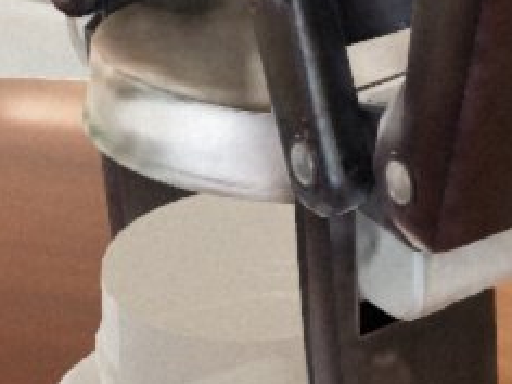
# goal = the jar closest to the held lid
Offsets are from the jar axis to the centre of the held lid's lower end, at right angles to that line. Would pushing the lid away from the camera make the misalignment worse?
Yes
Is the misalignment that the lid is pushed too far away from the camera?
Yes
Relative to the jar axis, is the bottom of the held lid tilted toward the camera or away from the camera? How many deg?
Toward, 6°
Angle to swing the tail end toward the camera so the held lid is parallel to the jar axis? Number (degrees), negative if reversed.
6
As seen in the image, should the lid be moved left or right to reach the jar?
Left
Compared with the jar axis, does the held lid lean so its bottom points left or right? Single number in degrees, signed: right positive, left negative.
-6
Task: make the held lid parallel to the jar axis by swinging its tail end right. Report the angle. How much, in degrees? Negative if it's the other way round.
-6
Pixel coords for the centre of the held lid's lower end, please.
(274,130)
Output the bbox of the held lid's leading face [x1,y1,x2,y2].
[81, 64, 467, 207]
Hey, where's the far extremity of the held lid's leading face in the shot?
(268,64)
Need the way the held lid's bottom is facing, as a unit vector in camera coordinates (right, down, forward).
[-0.06, 0.94, 0.34]
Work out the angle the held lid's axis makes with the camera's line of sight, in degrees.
68°
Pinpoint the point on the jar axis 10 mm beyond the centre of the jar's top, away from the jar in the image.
(250,185)
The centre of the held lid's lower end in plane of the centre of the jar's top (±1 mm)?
No
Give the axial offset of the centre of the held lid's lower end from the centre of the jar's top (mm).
15.0 mm
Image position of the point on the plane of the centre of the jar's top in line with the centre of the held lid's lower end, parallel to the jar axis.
(278,241)
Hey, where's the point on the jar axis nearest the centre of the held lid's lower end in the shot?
(249,147)
